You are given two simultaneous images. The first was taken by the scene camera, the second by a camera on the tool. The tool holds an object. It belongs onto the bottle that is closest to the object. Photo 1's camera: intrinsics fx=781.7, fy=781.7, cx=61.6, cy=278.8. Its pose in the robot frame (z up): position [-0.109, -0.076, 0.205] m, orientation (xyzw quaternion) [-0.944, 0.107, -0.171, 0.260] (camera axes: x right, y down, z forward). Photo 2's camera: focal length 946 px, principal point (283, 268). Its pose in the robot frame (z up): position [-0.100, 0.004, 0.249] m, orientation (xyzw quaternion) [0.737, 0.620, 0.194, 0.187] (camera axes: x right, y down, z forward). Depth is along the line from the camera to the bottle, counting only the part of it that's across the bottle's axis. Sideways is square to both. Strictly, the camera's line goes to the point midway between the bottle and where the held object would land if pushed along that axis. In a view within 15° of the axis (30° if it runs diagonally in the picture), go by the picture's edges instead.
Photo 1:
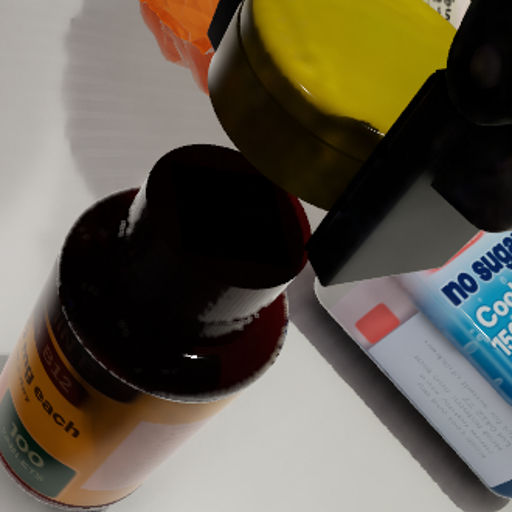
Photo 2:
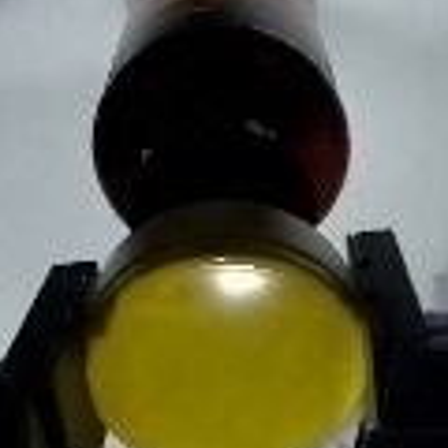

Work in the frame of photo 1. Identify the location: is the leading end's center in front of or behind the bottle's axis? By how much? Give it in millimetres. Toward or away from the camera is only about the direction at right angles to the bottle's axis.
3.3 mm behind
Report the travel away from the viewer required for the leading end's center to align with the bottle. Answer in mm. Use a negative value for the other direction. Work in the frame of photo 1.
-3.3
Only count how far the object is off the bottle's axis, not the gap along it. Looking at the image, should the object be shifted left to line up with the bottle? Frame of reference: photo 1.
Yes
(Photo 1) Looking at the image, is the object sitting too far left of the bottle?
No
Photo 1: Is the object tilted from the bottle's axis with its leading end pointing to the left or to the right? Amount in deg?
0.8° left
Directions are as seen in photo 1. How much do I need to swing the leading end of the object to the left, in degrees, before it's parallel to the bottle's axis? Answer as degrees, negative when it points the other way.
-0.8
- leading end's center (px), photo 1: (323, 117)
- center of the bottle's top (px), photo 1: (230, 212)
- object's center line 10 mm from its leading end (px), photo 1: (361, 70)
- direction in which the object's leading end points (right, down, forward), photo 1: [-0.29, 0.53, 0.80]
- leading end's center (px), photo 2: (226, 316)
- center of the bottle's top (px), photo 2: (222, 214)
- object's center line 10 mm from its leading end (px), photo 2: (226, 356)
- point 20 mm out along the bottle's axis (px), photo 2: (222, 275)
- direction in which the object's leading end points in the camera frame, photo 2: [-0.06, -0.54, 0.84]
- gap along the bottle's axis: 24.7 mm
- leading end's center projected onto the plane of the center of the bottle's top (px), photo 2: (225, 236)
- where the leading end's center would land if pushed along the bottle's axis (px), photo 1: (250, 211)
